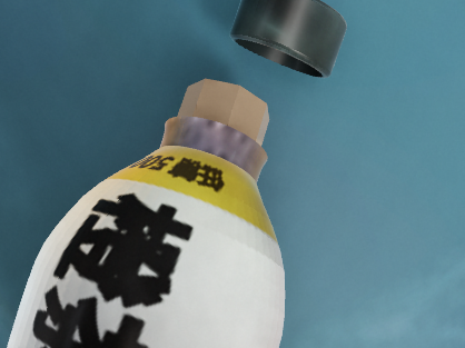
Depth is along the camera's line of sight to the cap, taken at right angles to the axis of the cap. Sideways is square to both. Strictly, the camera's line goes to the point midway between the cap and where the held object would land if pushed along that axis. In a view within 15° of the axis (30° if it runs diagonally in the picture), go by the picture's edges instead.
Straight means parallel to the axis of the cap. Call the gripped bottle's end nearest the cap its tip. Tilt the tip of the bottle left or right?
Right
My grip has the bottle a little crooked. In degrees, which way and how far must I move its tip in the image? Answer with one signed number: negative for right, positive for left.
-3°
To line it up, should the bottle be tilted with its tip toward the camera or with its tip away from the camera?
Tilt it 25° with its tip toward the camera.
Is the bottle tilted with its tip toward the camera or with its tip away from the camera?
It's tilted 25° with its tip away from the camera.
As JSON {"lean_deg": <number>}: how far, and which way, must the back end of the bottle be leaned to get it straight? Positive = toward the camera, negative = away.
{"lean_deg": -25}
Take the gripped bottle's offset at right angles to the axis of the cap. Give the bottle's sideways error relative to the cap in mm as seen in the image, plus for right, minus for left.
-8.7 mm
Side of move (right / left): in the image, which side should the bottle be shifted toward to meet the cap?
Right
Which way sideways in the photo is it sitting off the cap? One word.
left
